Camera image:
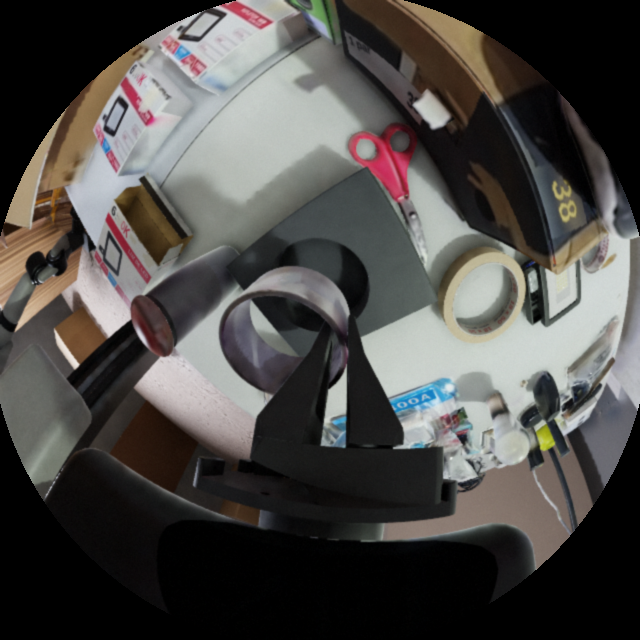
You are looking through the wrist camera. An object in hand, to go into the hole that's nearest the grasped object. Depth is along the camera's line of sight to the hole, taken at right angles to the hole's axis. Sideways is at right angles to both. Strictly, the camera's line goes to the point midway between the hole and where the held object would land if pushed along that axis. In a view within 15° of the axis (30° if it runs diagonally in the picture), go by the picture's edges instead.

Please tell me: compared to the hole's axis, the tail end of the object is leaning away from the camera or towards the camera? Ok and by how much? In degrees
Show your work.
Leading end at (295, 318)
30 mm back along its center line: (285, 341)
If it were straight, that would be at (284, 342)
The difference has a component of 1.0 px towards the camera
At about 1.21 px/mm, that's 1.0 / 1.21 = 0.8 mm
Its tail end leans asin(0.8 / 30) = 2° that way, so its leading end points away from the camera
=> 2° towards

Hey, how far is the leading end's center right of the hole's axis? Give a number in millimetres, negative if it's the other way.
-6.7

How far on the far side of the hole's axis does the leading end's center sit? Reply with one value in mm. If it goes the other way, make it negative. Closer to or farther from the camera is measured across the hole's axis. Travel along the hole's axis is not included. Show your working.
Leading end at (295, 318), hole at (317, 289)
Gap along the axis ≈ 22.3 mm
Pushed straight in, it lands at (302, 304)
Its miss has a component of 20.1 px away from the camera
Scale that way ≈ 1.11 px/mm
Offset = 20.1 / 1.11 = 18.1 mm
=> 18.1

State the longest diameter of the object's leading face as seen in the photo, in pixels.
106

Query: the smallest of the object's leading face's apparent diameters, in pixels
91

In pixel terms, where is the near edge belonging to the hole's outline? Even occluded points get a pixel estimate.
(338, 242)

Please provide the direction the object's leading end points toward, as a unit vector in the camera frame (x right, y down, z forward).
[0.13, -0.49, 0.86]

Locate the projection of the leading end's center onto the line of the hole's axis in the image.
(312, 301)
